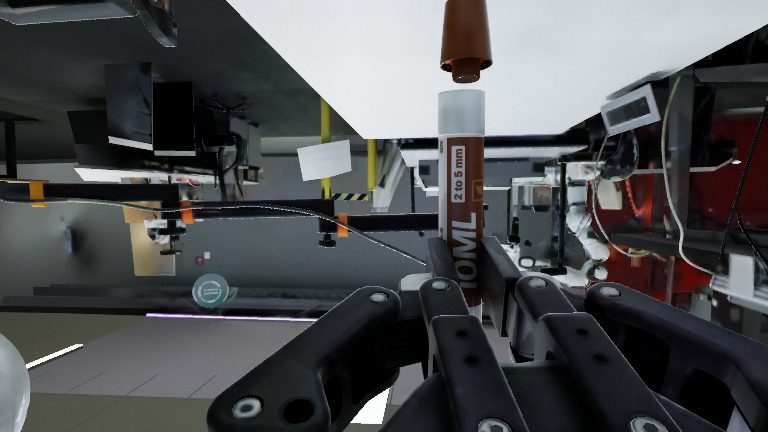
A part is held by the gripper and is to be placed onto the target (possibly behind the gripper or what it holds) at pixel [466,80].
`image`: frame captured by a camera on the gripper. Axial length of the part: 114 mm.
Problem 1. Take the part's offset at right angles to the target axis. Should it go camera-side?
Yes.
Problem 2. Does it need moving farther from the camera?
No.
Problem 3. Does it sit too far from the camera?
Yes.
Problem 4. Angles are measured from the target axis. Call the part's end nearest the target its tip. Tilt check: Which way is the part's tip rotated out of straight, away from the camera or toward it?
The tip is rotated 5° toward the camera.
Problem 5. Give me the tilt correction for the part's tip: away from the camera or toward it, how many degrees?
Away from the camera, 5°
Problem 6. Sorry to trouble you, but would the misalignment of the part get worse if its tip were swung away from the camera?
No
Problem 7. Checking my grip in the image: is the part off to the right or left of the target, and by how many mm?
Left, 2 mm
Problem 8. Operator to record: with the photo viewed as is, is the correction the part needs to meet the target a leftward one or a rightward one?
Rightward
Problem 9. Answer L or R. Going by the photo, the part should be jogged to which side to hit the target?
R
